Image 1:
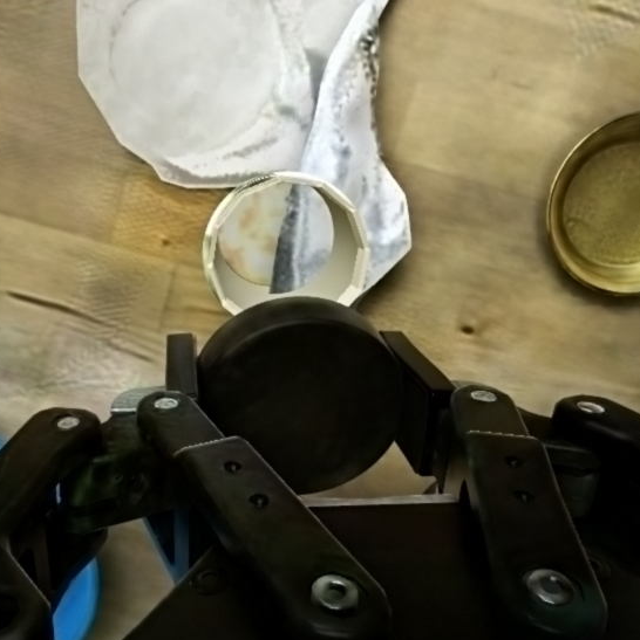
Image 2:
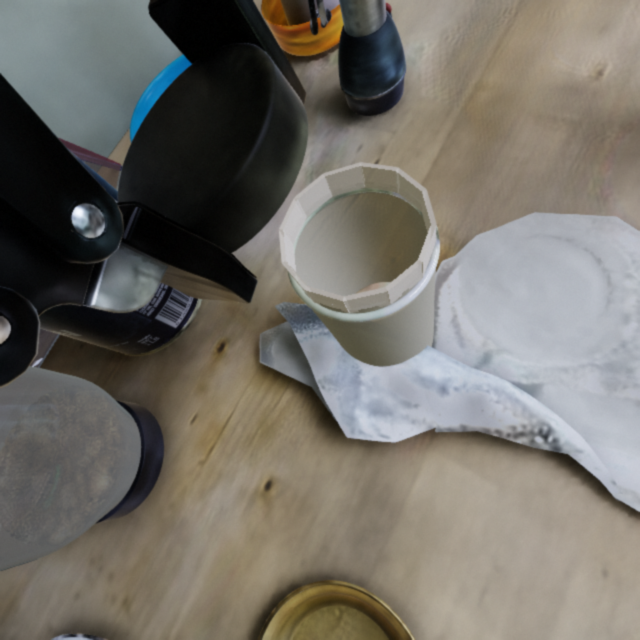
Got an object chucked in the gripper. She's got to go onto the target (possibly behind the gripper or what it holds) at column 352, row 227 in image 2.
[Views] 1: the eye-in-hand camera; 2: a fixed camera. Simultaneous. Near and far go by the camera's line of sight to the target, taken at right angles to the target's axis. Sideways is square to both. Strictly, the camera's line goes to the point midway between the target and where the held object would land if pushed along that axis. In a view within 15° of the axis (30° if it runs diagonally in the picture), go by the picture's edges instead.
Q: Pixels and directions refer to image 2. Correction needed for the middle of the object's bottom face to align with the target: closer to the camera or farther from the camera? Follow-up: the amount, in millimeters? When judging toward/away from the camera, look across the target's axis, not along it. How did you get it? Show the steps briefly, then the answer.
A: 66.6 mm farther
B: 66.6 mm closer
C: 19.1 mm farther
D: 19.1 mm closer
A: Leading end at [226, 172], target at [352, 227]
Gap along the axis ≈ 20.6 mm
Pushed straight on, it lands at [260, 219]
Its miss has a component of 51.9 px farther from the camera
Scale that way ≈ 2.72 px/mm
Offset = 51.9 / 2.72 = 19.1 mm
Answer: D
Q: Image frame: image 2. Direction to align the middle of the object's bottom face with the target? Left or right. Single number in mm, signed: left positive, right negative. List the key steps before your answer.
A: Leading end at [226, 172], target at [352, 227]
Gap along the axis ≈ 20.6 mm
Pushed straight on, it lands at [260, 219]
Its miss has a component of 77.7 px left
Scale that way ≈ 3.39 px/mm
Offset = 77.7 / 3.39 = 22.9 mm
Answer: -22.9
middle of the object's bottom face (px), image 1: [291, 385]
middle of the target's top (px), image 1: [288, 259]
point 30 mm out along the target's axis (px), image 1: [301, 274]
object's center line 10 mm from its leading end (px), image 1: [299, 407]
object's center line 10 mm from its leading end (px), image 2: [195, 146]
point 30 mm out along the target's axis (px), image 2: [325, 144]
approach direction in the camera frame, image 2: [0.26, 0.33, 0.91]
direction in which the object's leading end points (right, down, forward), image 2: [0.50, 0.26, 0.82]
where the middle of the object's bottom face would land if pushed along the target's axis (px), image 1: [284, 362]
